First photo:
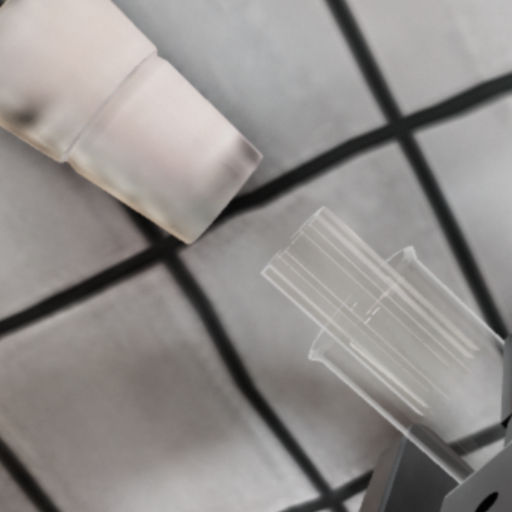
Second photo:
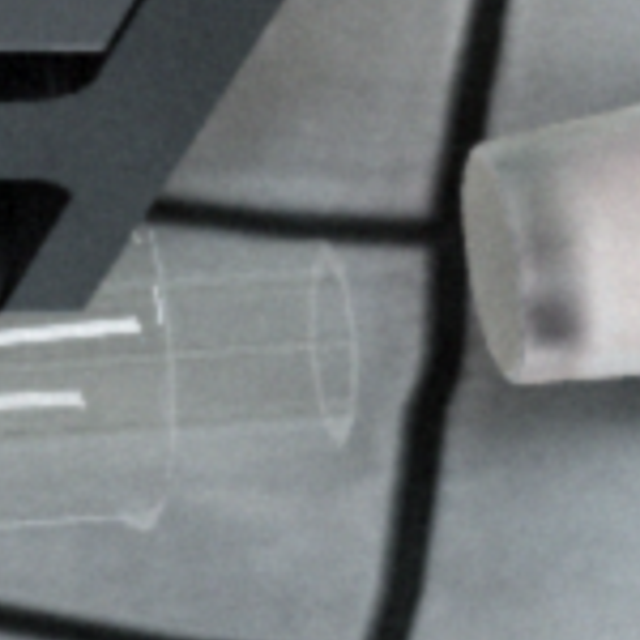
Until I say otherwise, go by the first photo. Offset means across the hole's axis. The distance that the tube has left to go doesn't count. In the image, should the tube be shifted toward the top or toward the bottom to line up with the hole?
Toward the bottom
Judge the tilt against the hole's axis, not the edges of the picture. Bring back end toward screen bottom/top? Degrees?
Toward screen top, 3°
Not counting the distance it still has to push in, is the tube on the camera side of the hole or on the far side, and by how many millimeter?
On the far side, 4 mm.
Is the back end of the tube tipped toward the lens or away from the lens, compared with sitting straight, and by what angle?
Toward the lens, 4°
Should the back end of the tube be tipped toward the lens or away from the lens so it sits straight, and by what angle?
Away from the lens, 4°
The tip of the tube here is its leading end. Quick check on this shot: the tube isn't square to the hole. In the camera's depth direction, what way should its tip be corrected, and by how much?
Toward the camera, 4°
